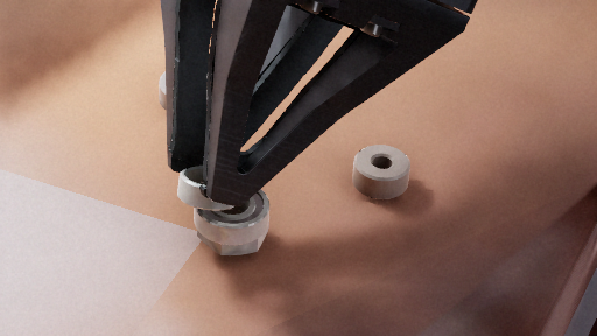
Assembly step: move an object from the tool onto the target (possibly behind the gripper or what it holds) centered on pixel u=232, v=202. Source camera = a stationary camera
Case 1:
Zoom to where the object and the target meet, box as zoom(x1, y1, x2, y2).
zoom(70, 130, 270, 330)
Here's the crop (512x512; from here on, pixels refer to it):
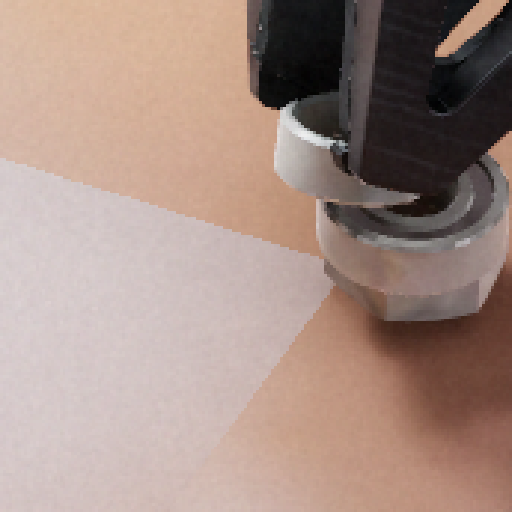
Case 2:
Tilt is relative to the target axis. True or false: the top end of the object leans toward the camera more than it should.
False
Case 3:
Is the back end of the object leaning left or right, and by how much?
Right, 5°
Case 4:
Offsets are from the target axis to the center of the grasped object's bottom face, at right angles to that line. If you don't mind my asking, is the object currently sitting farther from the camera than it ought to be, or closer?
closer
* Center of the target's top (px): (414,185)
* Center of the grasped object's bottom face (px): (352,177)
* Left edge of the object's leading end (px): (273,168)
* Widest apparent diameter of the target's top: 193 px
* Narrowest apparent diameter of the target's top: 122 px
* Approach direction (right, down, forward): [-0.06, 0.78, 0.62]
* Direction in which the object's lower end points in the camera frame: [-0.14, 0.93, 0.35]
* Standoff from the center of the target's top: 4 mm
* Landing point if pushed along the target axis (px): (351,206)
